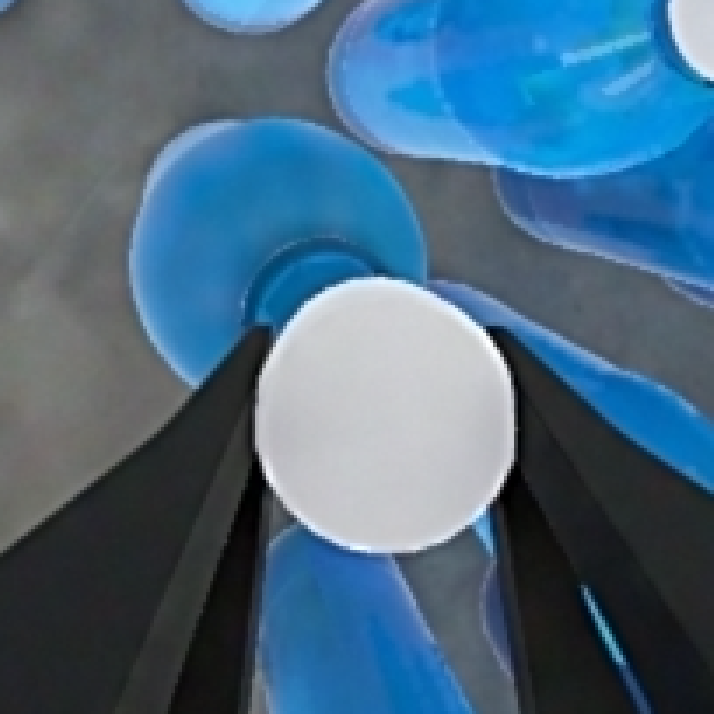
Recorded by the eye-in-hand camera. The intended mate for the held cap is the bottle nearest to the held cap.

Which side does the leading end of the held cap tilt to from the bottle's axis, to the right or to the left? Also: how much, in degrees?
Right, 13°

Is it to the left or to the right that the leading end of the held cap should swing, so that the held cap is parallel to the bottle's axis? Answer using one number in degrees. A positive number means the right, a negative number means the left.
-13

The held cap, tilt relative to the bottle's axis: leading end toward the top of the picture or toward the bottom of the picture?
Down

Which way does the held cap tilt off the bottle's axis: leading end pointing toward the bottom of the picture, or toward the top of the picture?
Down

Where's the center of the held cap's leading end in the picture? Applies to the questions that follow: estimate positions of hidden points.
(376, 384)

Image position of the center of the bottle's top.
(353, 354)

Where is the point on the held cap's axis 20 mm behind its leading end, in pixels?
(384, 415)

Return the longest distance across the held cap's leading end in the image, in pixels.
216 px

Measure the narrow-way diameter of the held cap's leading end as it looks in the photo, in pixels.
212 px

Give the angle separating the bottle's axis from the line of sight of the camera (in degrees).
22°

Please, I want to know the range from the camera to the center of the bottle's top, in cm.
13.1 cm

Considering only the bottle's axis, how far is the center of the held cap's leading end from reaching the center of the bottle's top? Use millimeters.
15.3 mm

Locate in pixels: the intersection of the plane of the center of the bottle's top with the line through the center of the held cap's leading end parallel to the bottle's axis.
(351, 353)

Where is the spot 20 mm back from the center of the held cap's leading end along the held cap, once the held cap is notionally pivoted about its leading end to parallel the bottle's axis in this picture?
(420, 438)

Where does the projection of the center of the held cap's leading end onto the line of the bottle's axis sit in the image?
(378, 385)
